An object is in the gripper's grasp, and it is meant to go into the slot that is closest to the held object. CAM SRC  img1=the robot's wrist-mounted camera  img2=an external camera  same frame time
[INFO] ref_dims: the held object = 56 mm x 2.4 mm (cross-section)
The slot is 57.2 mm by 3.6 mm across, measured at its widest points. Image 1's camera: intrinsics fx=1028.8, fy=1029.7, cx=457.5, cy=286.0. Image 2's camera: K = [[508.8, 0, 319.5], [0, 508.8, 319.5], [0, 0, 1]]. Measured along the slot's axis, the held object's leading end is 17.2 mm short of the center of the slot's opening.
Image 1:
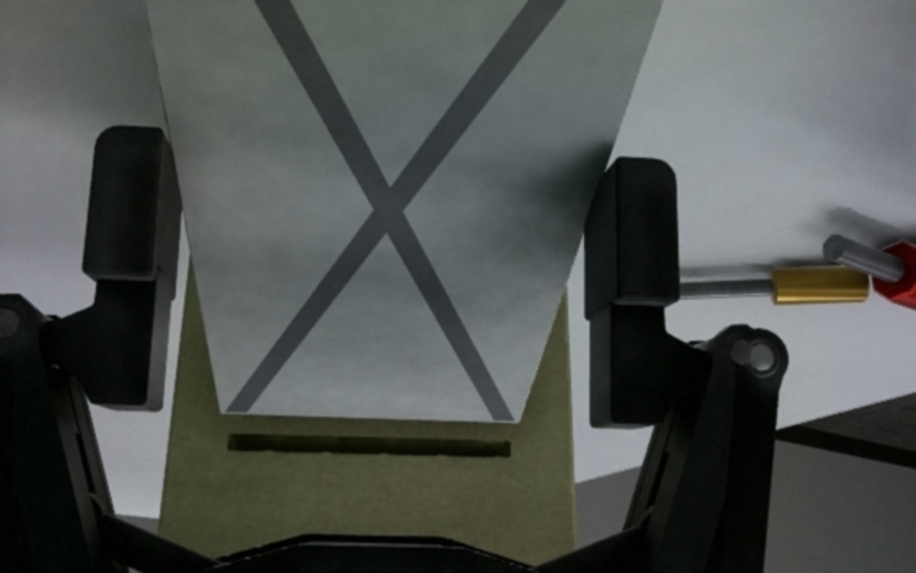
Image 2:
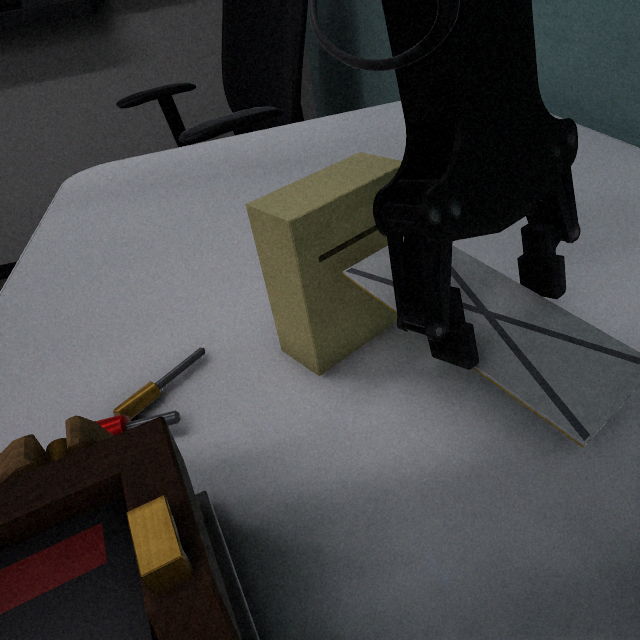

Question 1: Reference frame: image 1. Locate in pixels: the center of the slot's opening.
(370, 445)
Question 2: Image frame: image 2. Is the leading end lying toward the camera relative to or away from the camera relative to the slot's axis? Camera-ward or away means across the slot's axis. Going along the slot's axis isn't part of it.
Away
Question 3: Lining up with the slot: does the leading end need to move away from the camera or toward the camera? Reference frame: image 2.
Toward
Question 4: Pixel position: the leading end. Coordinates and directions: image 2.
(383, 249)
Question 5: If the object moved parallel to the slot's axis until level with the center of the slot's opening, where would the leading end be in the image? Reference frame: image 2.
(359, 240)
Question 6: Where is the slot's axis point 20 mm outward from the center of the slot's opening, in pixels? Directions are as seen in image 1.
(371, 419)
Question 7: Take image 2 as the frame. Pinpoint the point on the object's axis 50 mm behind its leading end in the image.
(461, 299)
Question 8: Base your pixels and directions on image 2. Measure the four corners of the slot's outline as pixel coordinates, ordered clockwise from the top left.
(318, 256), (395, 213), (395, 219), (319, 263)
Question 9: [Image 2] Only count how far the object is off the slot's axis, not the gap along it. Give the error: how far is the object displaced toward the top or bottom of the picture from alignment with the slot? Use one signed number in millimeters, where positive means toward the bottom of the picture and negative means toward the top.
+2 mm
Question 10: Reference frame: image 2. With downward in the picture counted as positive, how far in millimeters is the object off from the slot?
+2 mm
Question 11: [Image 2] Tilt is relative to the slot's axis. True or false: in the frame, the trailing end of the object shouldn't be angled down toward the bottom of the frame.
True
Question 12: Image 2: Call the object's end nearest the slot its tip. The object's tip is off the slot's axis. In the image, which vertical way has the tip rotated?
Up
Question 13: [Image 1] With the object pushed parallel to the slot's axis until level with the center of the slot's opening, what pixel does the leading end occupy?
(371, 436)
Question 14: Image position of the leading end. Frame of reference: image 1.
(371, 413)
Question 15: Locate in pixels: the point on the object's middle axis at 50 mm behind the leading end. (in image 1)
(384, 258)
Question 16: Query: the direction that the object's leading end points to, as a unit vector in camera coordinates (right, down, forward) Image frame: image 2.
[-0.65, -0.53, 0.54]
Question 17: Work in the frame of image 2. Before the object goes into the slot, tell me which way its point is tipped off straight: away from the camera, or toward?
Toward
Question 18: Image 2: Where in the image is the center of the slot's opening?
(359, 237)
